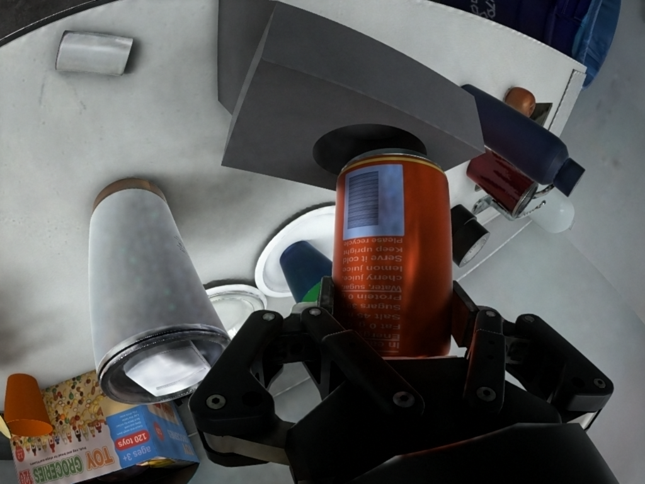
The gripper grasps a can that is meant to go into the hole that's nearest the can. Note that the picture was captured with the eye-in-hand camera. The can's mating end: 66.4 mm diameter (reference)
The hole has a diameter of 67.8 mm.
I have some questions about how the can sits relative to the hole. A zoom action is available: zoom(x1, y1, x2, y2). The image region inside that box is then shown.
zoom(220, 90, 590, 460)
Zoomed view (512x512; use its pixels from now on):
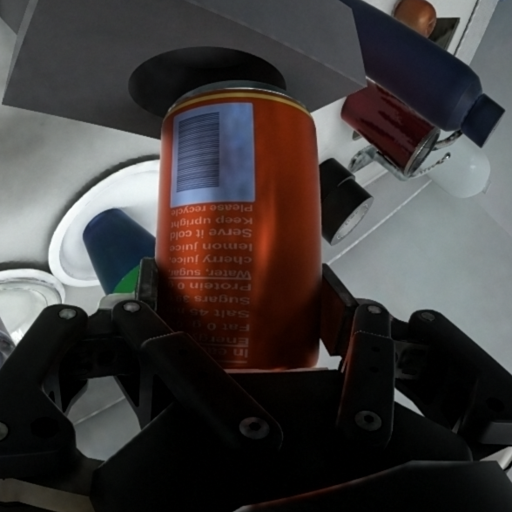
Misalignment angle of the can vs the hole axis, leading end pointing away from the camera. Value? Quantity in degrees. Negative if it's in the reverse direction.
-1
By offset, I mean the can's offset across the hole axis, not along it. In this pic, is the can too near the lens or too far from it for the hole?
Too far
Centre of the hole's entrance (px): [206, 91]
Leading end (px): [238, 109]
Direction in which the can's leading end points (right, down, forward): [0.07, -0.98, 0.21]
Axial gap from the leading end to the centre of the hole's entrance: 4.9 mm
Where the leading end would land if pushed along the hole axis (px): [237, 99]
